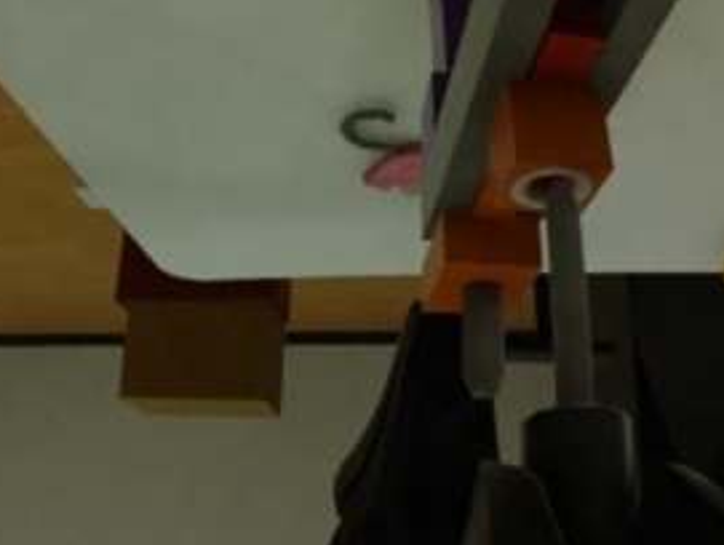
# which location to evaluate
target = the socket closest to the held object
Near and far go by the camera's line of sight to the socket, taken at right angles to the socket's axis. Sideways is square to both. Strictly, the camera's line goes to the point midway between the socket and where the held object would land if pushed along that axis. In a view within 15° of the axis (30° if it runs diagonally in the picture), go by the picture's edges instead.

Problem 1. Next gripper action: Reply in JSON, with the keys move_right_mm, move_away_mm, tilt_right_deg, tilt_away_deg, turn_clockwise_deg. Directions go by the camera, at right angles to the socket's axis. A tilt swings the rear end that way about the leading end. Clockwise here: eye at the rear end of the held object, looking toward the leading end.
{"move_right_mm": -1.4, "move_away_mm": 6.8, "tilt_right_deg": 0, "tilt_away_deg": -1, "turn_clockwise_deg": 0}

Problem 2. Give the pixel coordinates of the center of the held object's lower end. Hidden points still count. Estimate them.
(559, 181)

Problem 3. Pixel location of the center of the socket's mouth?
(551, 189)

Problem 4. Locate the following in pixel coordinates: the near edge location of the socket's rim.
(550, 176)

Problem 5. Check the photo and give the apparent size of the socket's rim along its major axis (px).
56

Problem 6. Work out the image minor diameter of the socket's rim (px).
26

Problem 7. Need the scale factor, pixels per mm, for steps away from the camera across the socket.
2.6

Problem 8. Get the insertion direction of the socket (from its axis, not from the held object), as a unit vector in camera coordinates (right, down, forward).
[0.05, -0.95, 0.30]

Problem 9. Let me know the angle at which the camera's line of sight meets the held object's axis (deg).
62

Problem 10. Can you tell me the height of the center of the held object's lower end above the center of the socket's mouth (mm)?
2.1

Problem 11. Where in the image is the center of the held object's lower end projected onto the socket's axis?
(552, 200)

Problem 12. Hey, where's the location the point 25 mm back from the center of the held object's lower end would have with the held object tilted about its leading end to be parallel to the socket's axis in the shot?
(571, 320)

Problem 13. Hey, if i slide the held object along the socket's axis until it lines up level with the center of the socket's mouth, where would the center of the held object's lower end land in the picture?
(557, 170)
